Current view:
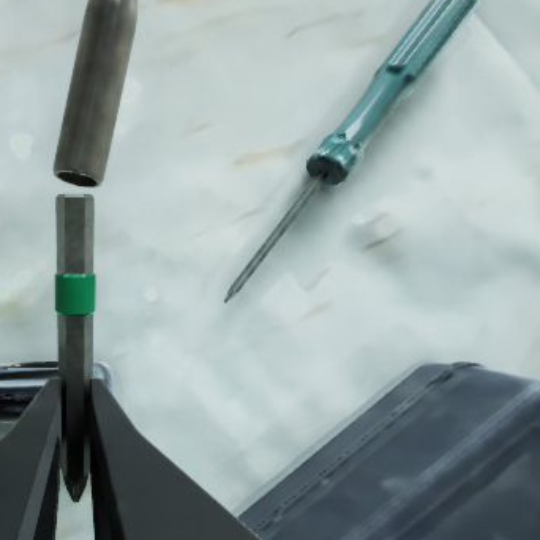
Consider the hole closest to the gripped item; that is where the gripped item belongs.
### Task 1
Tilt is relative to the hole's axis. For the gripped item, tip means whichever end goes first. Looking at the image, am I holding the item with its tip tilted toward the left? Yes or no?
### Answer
Yes
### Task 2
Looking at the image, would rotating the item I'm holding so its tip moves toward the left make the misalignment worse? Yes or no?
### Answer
Yes
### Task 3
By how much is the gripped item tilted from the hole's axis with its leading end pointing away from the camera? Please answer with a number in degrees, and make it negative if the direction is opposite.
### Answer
-10
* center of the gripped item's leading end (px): [74, 194]
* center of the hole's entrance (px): [77, 179]
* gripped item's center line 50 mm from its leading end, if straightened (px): [32, 397]
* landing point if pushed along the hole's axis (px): [78, 179]
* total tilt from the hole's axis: 16 degrees
